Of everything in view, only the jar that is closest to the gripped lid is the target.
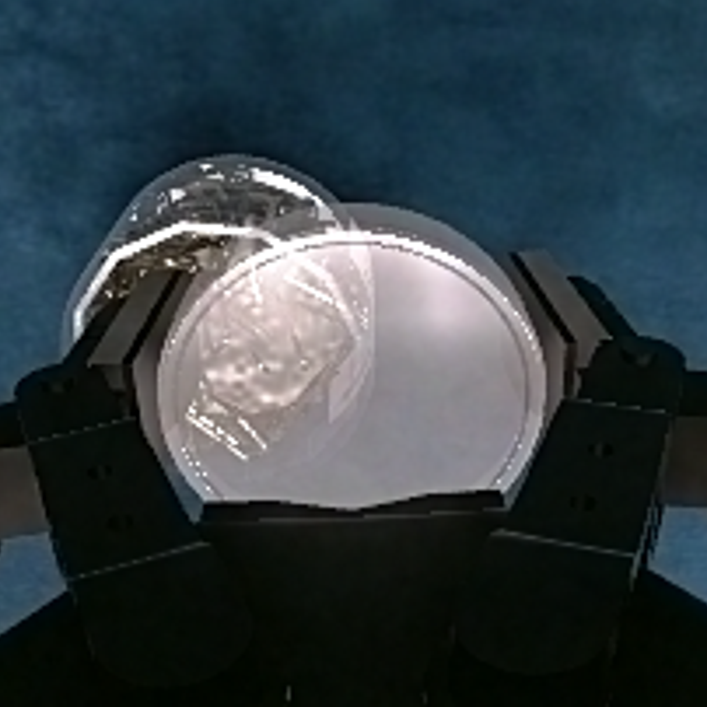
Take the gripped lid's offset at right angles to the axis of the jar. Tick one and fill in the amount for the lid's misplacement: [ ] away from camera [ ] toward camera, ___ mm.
Toward camera, 7.8 mm
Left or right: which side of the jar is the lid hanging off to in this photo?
right
